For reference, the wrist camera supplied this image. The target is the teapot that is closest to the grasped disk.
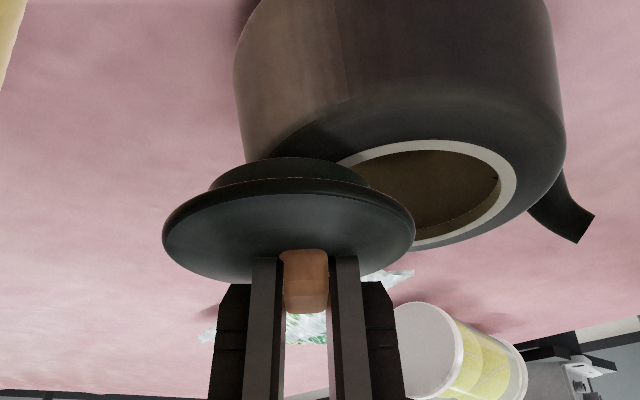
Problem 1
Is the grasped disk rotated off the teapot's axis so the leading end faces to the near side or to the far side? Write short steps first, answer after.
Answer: Leading end at (290, 201)
20 mm back along its center line: (291, 276)
If it were straight, that would be at (290, 275)
The difference has a component of 1.2 px to the far side
At about 1.64 px/mm, that's 1.2 / 1.64 = 0.7 mm
Its tail end leans asin(0.7 / 20) = 2° that way, so its leading end points to the near side
Answer: near side
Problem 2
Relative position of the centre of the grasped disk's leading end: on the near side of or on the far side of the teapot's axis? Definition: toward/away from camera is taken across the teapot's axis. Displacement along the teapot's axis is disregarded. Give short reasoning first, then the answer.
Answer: Leading end at (290, 201), teapot at (405, 205)
Gap along the axis ≈ 2.3 mm
Pushed straight in, it lands at (289, 194)
Its miss has a component of 20.7 px to the near side
Scale that way ≈ 1.87 px/mm
Offset = 20.7 / 1.87 = 11.1 mm
Answer: near side
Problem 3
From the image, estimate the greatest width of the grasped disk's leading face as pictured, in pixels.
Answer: 166 px
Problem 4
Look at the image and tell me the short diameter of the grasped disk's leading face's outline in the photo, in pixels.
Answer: 78 px
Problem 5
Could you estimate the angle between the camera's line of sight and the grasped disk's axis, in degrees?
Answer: 62°
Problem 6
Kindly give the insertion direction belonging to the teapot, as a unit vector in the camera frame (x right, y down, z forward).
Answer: [-0.04, -0.86, 0.50]
